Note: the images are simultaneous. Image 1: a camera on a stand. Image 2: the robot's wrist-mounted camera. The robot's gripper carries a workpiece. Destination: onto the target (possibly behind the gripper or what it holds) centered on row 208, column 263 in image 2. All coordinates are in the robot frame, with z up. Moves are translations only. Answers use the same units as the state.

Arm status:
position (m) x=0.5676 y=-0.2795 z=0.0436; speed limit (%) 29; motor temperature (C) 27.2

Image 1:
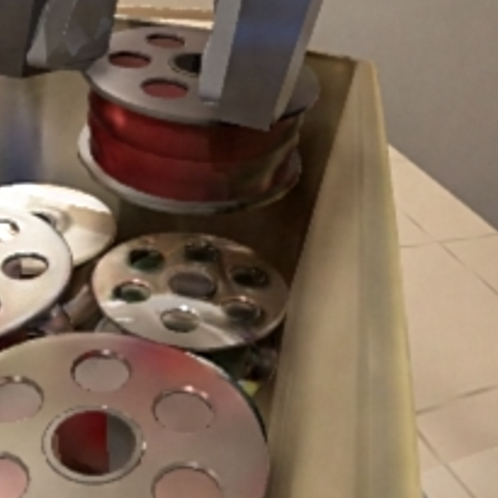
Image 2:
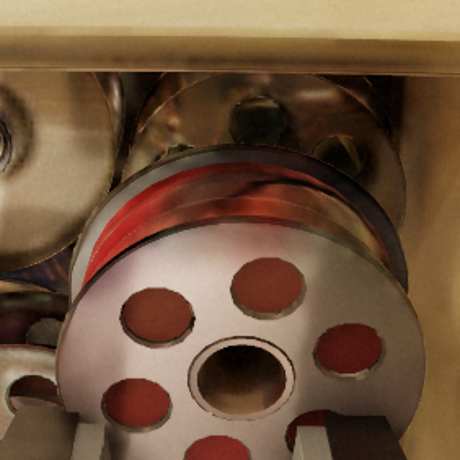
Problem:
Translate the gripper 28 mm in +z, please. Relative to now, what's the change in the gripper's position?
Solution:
x=0.0000 y=0.0000 z=0.0280

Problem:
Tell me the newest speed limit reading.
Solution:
29%
